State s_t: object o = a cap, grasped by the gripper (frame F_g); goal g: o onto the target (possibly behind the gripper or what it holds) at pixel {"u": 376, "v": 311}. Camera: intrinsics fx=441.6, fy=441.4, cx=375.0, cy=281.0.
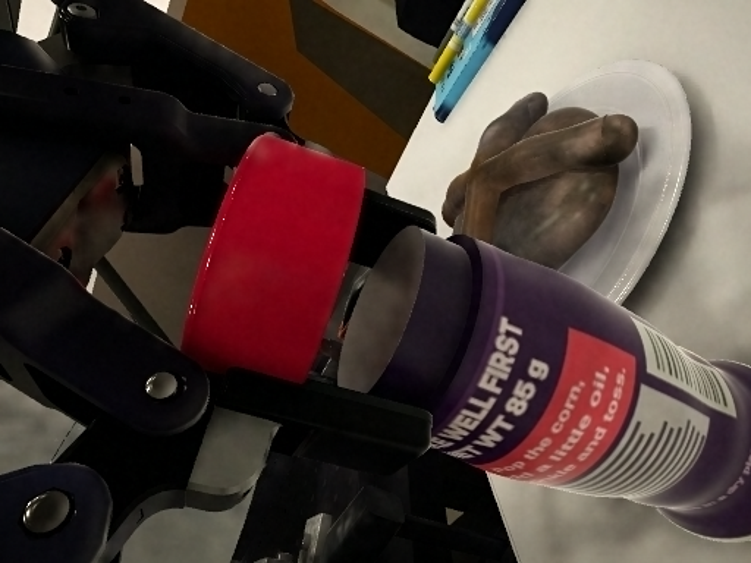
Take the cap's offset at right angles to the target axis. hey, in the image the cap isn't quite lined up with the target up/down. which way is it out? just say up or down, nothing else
up

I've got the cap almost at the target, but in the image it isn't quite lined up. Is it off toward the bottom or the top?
top

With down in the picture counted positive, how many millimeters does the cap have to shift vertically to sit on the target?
1.1 mm

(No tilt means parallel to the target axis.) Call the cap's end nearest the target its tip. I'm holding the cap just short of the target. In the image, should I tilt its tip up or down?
Down

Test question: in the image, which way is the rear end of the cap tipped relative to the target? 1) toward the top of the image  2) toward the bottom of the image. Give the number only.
2

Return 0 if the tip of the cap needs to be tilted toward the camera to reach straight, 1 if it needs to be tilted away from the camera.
1

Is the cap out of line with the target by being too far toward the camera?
Yes
